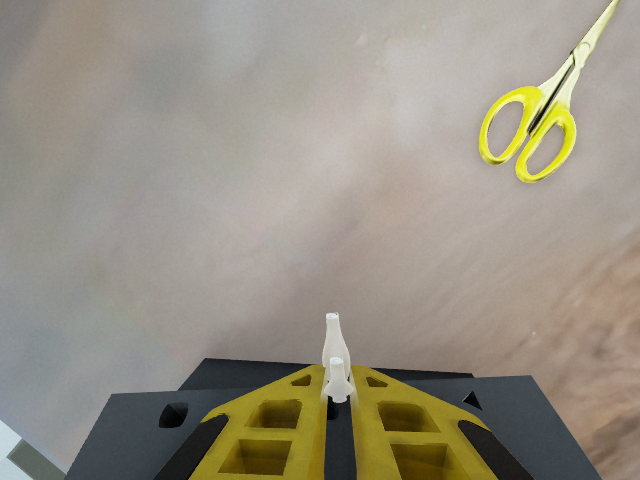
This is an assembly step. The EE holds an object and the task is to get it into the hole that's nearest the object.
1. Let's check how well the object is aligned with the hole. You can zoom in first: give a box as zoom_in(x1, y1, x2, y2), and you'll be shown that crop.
zoom_in(280, 340, 380, 440)
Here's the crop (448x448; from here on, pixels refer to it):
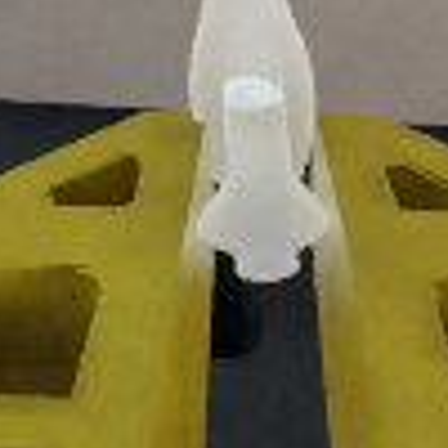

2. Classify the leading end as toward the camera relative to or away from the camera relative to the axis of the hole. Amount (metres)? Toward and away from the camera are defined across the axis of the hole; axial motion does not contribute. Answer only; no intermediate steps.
Away, 0.0031 m

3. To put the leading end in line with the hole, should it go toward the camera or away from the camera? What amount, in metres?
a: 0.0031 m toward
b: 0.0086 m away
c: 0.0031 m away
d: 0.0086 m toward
a

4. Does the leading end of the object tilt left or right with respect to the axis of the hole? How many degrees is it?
Right, 3°

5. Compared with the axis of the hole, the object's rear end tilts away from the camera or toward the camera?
Toward

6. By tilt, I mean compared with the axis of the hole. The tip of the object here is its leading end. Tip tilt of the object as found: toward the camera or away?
As found, the tip is tilted 13° away from the camera.
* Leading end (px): [267, 268]
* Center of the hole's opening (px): [209, 302]
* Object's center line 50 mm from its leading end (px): [257, 163]
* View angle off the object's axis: 7°
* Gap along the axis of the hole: 0.0025 m
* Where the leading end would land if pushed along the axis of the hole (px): [266, 278]
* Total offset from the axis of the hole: 0.0063 m
